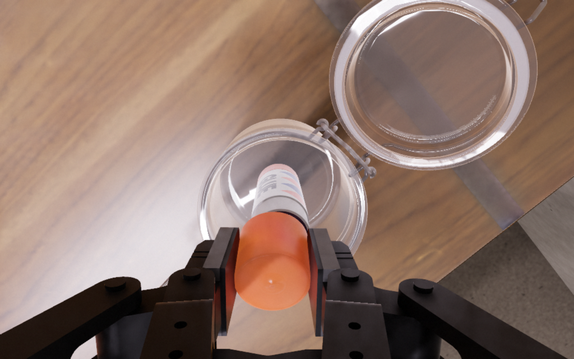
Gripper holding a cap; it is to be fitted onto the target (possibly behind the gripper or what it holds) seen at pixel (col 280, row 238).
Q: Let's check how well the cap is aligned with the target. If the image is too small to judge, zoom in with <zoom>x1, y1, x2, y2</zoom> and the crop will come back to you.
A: <zoom>210, 170, 340, 300</zoom>
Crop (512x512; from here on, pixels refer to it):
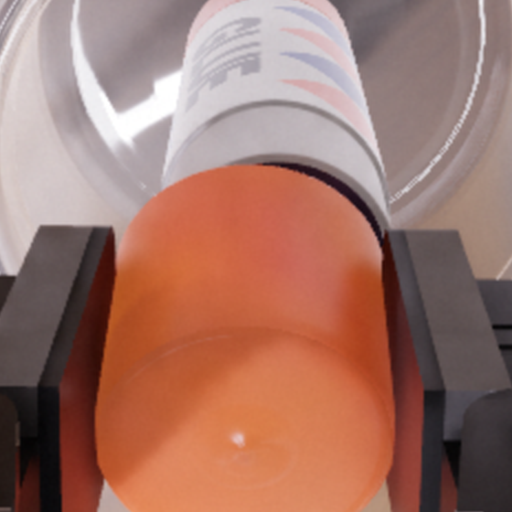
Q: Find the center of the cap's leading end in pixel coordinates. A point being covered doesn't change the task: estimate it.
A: (249, 278)
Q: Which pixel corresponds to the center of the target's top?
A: (276, 269)
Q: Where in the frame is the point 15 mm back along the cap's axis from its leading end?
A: (247, 374)
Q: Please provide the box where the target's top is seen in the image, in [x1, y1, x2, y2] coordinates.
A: [155, 153, 398, 381]
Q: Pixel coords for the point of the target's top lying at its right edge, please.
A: (398, 267)
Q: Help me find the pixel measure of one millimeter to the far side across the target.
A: 9.2
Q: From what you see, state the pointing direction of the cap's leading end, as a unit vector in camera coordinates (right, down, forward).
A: [-0.01, -0.46, 0.89]
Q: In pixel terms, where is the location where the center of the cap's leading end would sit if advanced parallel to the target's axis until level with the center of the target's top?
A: (250, 265)
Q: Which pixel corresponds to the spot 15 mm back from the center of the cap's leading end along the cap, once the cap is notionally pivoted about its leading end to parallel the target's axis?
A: (249, 337)
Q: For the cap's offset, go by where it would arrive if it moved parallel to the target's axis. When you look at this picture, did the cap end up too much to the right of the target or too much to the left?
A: left
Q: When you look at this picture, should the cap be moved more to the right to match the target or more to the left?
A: right
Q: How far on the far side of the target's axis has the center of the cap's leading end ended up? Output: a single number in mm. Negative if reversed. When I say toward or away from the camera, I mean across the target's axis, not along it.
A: -1
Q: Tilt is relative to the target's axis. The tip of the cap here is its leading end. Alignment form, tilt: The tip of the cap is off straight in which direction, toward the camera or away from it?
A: The tip is off straight by 15° toward the camera.
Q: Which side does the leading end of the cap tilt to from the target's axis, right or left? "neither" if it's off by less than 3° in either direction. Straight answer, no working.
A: neither
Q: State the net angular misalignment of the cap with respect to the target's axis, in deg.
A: 15
